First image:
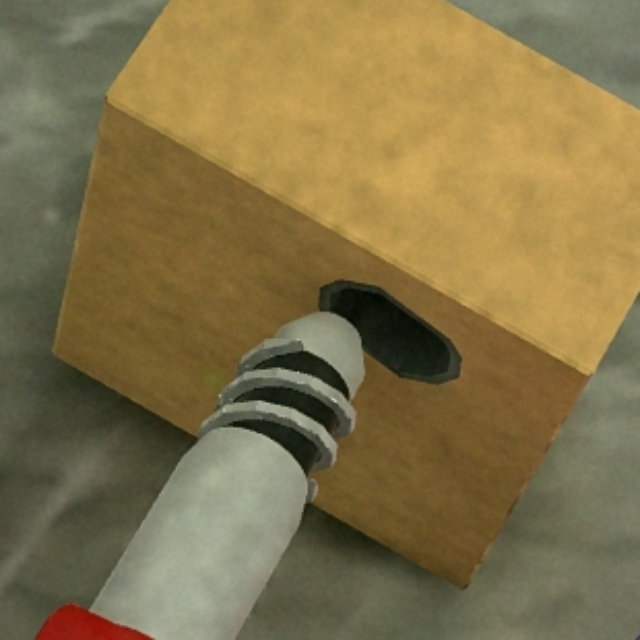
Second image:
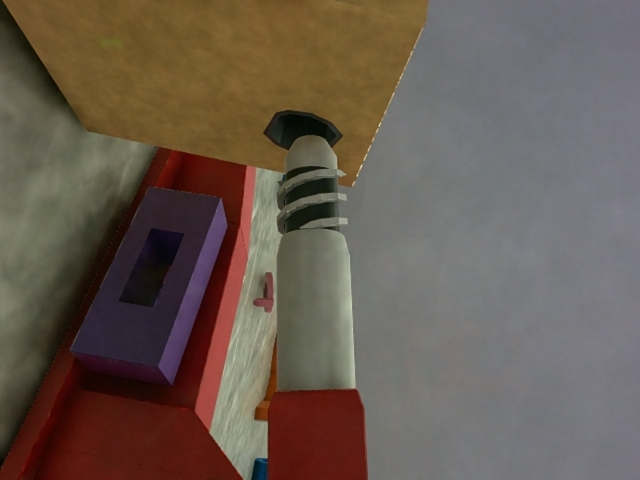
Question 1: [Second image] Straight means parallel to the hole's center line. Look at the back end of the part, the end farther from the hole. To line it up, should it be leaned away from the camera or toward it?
Toward it
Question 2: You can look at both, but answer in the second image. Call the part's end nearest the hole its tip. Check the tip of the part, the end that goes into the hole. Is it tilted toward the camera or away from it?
Toward the camera
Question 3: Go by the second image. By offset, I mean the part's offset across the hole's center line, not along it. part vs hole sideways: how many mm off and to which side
2.0 mm, right
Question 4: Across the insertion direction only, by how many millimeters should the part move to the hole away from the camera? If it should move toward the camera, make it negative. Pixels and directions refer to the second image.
+5.2 mm
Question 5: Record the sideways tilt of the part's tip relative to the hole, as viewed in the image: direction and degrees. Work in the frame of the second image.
Left, 12°
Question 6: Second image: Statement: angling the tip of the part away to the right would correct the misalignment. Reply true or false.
true
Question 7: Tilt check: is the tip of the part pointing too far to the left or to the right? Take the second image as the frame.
left
